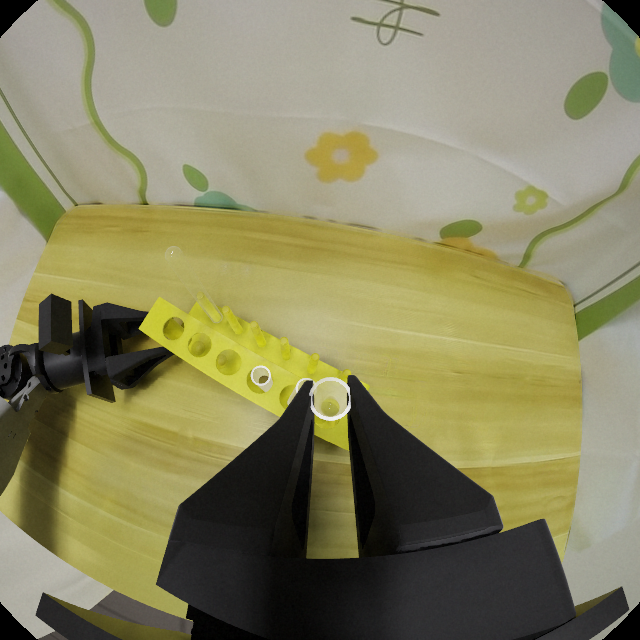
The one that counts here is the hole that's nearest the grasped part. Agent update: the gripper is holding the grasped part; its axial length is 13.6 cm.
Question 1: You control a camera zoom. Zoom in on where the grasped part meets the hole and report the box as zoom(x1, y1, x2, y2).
zoom(260, 360, 360, 460)
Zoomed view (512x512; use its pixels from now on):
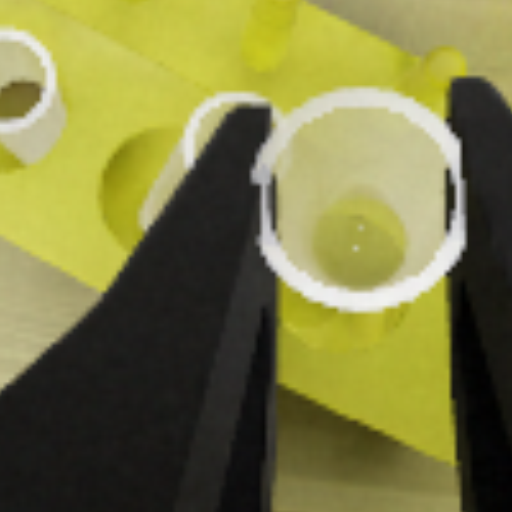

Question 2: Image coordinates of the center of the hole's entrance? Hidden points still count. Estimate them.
(342, 284)

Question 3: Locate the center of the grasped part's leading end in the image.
(359, 243)

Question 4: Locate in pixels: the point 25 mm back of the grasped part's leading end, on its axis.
(359, 239)

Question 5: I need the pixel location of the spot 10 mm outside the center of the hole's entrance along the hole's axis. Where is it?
(349, 283)

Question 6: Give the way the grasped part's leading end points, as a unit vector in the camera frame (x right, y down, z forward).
[0.03, 0.31, 0.95]

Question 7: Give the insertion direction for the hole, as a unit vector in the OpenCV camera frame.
[-0.08, 0.32, 0.94]

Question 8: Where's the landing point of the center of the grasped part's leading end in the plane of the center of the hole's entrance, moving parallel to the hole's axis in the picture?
(349, 246)

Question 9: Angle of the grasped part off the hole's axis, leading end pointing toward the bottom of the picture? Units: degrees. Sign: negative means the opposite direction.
-1

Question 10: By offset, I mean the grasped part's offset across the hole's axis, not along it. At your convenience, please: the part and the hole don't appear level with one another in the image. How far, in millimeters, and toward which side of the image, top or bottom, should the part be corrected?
Toward the bottom, 6 mm

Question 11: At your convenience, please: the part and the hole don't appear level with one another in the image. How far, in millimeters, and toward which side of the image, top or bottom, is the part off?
Toward the top, 6 mm

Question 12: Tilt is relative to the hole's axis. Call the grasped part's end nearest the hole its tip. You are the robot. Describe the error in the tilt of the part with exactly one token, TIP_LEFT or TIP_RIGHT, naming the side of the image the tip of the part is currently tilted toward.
TIP_RIGHT

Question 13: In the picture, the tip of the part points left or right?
right

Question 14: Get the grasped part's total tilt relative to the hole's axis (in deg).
7
